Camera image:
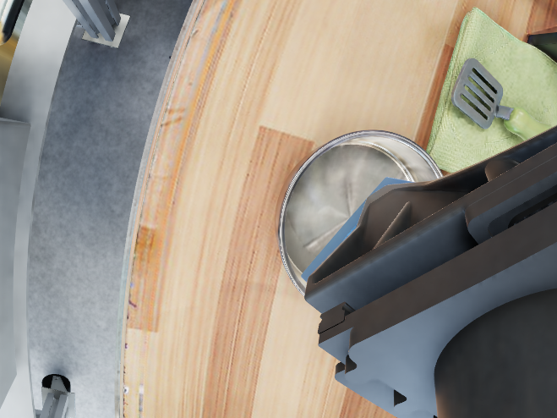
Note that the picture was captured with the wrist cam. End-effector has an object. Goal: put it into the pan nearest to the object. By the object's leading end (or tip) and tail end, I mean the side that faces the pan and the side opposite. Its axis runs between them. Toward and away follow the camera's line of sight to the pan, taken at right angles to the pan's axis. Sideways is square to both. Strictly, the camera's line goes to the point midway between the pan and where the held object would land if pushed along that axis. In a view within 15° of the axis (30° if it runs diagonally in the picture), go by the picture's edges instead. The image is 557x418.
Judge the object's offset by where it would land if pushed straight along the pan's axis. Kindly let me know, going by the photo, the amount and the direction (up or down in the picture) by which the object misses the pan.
Down, 10 mm

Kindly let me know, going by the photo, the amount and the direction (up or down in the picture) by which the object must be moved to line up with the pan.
Up, 10 mm

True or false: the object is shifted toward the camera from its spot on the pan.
True

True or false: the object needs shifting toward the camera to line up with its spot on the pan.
False

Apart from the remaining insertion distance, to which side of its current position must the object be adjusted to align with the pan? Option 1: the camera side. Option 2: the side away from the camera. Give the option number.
2
